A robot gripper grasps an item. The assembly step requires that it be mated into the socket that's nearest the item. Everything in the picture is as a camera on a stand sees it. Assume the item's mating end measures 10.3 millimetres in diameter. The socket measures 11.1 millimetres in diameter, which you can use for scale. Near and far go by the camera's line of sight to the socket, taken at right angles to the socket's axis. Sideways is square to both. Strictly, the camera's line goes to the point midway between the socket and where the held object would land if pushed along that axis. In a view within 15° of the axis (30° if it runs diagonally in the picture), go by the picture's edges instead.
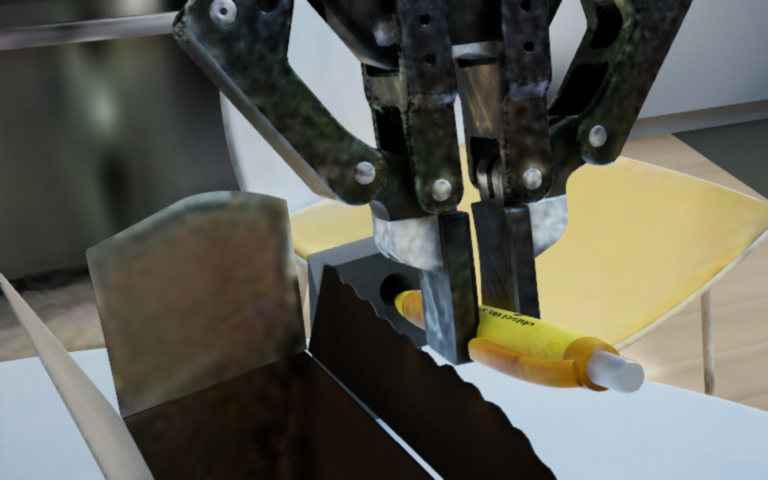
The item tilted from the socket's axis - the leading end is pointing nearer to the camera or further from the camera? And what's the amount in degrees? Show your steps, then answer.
Leading end at (402, 301)
50 mm back along its center line: (460, 320)
If it were straight, that would be at (457, 325)
The difference has a component of 0.8 px further from the camera
At about 3.47 px/mm, that's 0.8 / 3.47 = 0.2 mm
Its tail end leans asin(0.2 / 50) = 0° that way
=> 0°

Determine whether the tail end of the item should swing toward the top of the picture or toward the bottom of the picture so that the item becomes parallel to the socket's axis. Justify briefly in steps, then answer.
Leading end at (402, 301)
50 mm back along its center line: (460, 320)
If it were straight, that would be at (457, 325)
The difference has a component of 5.3 px toward the top of the picture
At about 3.73 px/mm, that's 5.3 / 3.73 = 1.4 mm
Its tail end leans asin(1.4 / 50) = 2° that way, so its leading end points toward the bottom of the picture
=> down

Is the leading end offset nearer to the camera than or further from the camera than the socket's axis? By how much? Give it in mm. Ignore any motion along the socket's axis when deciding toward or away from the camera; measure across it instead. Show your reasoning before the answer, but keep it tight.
Leading end at (402, 301), socket at (397, 290)
Gap along the axis ≈ 0.6 mm
Pushed straight in, it lands at (401, 301)
Its miss has a component of 8.2 px further from the camera
Scale that way ≈ 3.02 px/mm
Offset = 8.2 / 3.02 = 2.7 mm
=> further, 2.7 mm
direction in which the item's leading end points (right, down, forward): [-0.30, -0.05, 0.95]
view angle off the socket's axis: 18°
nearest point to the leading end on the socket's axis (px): (397, 290)
